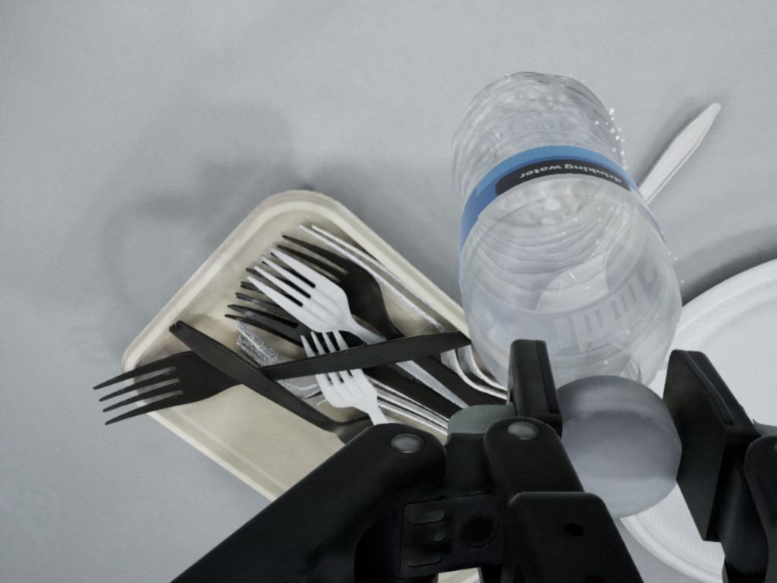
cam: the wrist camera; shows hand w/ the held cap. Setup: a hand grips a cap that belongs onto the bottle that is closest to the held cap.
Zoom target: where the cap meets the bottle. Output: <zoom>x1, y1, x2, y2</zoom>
<zoom>460, 290, 710, 540</zoom>
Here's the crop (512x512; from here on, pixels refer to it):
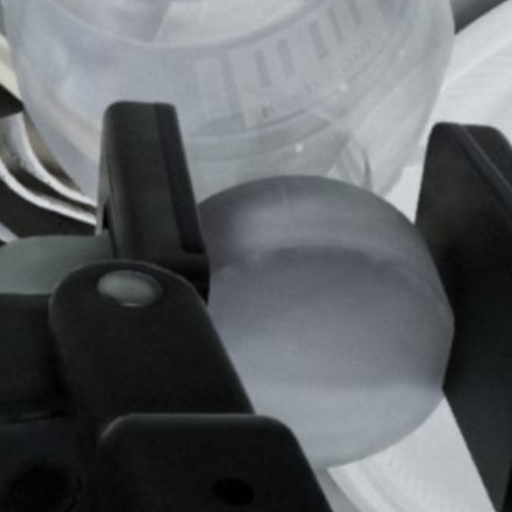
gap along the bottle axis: 14.0 mm

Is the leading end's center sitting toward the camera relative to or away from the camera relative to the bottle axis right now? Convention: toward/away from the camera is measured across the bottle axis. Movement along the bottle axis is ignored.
toward

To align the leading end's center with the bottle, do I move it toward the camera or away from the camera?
away
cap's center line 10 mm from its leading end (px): (300, 351)
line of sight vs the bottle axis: 38°
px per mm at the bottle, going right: 9.0
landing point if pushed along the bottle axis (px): (265, 205)
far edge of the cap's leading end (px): (310, 389)

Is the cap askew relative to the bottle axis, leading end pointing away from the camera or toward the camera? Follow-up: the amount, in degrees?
0°
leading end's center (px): (285, 286)
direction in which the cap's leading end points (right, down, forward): [0.08, -0.49, 0.87]
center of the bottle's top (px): (274, 241)
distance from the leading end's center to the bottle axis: 5.2 mm
